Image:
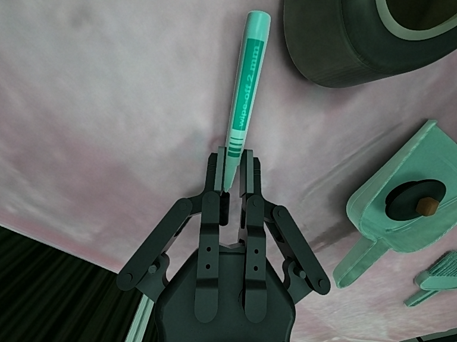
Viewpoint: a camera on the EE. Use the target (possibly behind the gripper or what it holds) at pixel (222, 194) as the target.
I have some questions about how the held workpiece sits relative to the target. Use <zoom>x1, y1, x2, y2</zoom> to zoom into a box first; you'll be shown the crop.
<zoom>170, 120, 270, 220</zoom>
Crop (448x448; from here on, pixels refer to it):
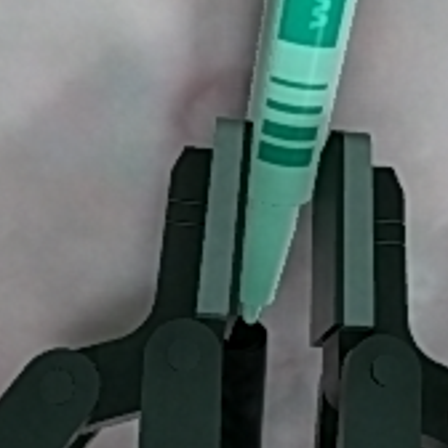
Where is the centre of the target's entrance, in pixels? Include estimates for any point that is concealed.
(235, 334)
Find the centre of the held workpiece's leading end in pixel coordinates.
(249, 321)
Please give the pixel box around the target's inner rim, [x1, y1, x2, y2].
[210, 320, 259, 350]
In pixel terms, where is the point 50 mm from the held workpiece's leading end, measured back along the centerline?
(285, 131)
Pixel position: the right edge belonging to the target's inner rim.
(259, 334)
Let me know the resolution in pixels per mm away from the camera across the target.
2.5
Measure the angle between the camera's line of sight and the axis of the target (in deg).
52°
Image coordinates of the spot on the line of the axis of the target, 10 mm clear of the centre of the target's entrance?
(234, 301)
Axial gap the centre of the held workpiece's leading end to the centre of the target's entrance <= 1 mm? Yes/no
No
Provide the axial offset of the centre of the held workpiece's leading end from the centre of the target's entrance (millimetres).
6.6 mm
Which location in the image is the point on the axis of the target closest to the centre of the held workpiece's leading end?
(234, 313)
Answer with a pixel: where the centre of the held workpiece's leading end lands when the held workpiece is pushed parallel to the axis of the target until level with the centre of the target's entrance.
(249, 343)
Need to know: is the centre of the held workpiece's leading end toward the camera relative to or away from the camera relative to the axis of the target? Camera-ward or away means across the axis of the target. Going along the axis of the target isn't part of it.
Toward
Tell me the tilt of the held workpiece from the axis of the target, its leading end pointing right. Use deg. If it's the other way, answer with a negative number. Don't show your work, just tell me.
-9
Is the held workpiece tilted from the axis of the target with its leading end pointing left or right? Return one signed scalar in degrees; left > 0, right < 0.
+9
